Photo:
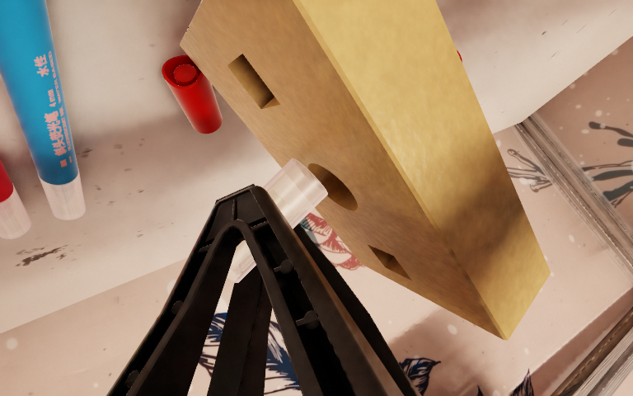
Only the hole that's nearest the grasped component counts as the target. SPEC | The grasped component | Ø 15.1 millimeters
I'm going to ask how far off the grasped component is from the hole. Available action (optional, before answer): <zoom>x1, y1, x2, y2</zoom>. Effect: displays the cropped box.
<zoom>190, 50, 410, 270</zoom>
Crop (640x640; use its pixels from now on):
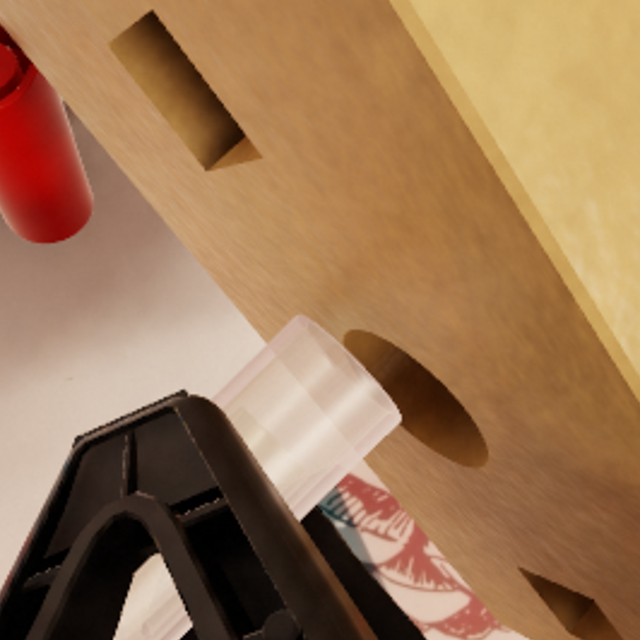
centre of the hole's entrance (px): (413, 400)
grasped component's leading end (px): (349, 367)
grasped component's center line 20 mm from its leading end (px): (208, 506)
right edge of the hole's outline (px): (482, 467)
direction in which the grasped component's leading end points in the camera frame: [0.70, -0.70, 0.10]
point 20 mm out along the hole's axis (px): (277, 545)
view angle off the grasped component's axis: 82.3 deg
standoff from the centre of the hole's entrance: 1.7 mm
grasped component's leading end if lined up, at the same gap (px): (402, 412)
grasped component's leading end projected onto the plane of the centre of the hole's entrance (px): (360, 356)
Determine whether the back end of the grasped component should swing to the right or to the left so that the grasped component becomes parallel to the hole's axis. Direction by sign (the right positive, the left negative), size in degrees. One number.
+1.4
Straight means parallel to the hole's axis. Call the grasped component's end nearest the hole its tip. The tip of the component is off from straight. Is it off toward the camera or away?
toward
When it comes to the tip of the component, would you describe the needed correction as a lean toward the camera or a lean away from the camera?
Away
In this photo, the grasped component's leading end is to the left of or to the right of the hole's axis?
left
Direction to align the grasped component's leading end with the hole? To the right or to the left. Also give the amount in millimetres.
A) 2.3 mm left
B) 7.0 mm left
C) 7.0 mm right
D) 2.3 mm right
C
